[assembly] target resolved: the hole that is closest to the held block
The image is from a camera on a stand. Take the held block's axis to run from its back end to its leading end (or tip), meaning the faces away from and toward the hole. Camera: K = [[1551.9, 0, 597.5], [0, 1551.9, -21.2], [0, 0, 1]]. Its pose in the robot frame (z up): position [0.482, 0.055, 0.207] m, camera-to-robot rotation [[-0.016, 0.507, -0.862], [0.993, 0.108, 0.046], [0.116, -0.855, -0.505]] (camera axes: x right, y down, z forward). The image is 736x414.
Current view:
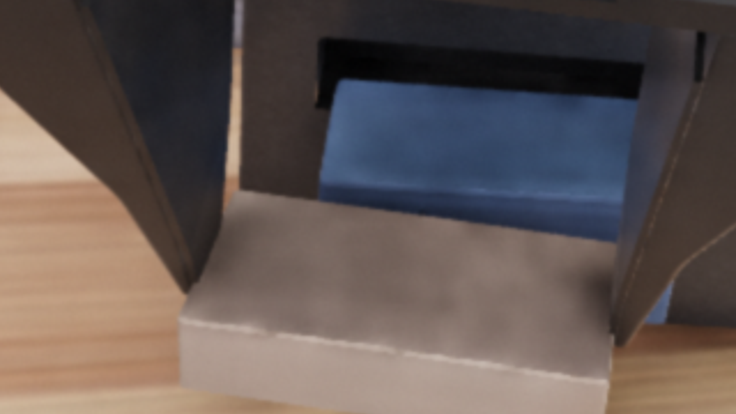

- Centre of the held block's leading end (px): (426, 248)
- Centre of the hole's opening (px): (493, 87)
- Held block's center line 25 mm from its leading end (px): (394, 368)
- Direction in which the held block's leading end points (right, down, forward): [0.08, -0.52, 0.85]
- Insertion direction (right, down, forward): [-0.05, -0.51, 0.86]
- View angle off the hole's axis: 35 degrees
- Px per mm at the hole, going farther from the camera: 4.8
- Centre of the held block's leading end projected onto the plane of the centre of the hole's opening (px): (436, 102)
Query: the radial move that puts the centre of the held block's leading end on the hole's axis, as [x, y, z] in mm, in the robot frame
[-0.6, 9.6, 4.0]
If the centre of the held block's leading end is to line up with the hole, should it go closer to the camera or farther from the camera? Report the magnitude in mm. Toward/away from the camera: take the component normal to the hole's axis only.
Closer, 3.7 mm
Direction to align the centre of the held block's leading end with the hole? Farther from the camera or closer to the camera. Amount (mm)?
Closer, 3.7 mm
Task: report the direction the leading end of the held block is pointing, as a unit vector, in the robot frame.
[-1.00, 0.06, 0.02]
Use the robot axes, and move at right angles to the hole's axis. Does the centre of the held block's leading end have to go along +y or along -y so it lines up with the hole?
+y
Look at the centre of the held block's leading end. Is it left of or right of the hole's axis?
Left
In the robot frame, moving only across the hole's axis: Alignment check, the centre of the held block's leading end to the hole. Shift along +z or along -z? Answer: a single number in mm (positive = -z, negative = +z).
-4.0
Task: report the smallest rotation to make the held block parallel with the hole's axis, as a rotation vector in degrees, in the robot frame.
[0, -1, 7]
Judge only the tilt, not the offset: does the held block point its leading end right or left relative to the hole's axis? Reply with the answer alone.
Right
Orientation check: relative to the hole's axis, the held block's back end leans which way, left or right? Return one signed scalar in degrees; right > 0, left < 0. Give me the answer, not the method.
-7
